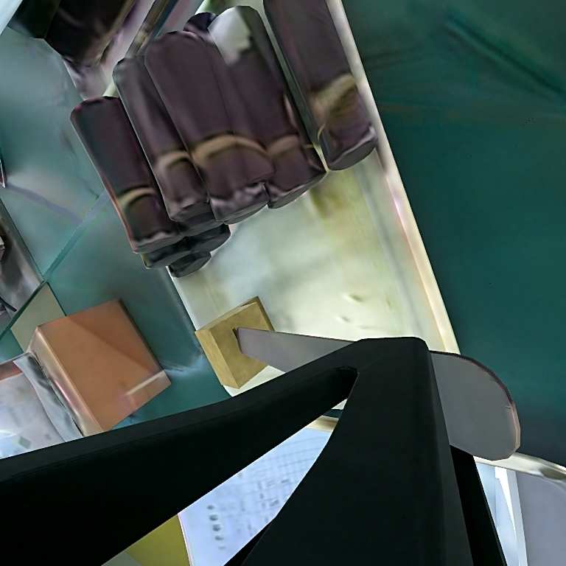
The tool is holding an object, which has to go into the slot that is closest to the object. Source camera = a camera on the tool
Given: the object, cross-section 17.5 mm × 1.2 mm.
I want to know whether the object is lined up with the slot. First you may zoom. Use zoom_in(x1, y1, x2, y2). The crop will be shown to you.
zoom_in(190, 280, 300, 390)
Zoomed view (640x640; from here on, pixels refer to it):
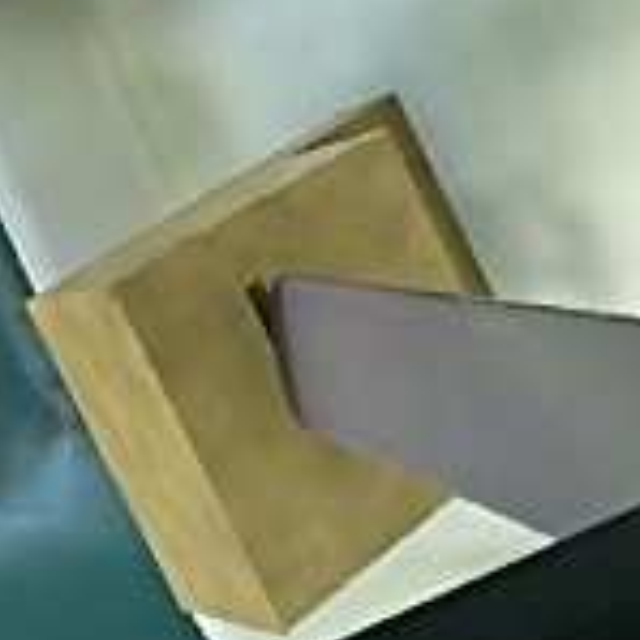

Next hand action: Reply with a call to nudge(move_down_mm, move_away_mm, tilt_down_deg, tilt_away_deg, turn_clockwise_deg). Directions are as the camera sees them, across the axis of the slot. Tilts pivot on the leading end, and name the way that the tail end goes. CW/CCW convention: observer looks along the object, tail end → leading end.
nudge(0.6, 5.1, -6, 10, -17)
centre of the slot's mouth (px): [286, 350]
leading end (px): [278, 346]
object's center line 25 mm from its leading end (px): [347, 365]
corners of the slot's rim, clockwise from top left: [244, 288], [260, 278], [327, 412], [311, 423]
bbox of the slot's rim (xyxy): [244, 278, 327, 423]
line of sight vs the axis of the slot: 26°
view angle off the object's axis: 17°
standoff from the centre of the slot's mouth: 8 mm
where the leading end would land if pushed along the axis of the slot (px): [247, 348]
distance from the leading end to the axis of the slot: 5 mm
